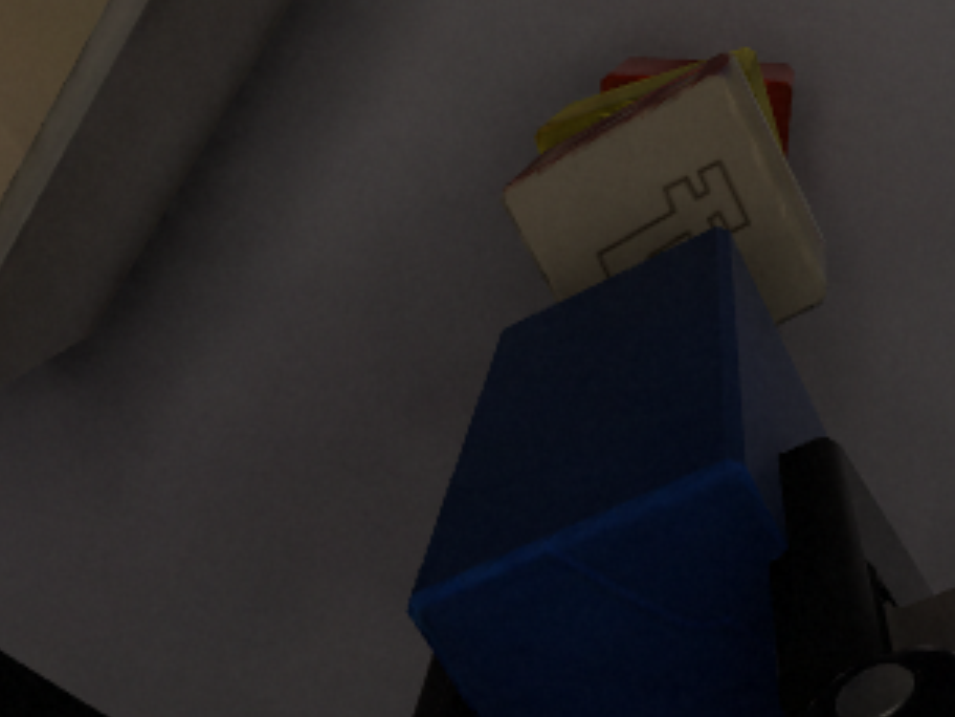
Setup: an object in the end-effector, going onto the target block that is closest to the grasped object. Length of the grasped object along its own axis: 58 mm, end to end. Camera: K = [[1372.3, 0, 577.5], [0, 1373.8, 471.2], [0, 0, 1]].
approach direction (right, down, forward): [0.15, -0.37, 0.92]
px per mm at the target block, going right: 8.5
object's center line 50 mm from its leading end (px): (650, 623)
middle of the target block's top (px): (662, 247)
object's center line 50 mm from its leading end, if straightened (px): (607, 574)
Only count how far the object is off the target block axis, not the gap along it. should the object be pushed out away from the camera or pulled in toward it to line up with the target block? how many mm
pulled in toward the camera, 13.4 mm
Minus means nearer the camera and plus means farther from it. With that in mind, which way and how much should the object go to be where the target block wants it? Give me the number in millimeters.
-13.4 mm
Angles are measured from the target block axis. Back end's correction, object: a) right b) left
b
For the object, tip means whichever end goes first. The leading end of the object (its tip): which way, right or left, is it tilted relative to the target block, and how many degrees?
Left, 6°
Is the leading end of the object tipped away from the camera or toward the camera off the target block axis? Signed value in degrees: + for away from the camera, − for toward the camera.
-4
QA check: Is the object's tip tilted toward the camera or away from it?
The tip is tilted 4° toward the camera.
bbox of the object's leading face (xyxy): [492, 219, 831, 530]
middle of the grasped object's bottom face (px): (663, 384)
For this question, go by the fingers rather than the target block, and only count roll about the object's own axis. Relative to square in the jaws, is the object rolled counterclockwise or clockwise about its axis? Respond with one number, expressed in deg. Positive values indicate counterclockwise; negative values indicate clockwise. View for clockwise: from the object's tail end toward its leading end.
-3
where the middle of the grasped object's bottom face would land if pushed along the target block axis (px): (669, 365)
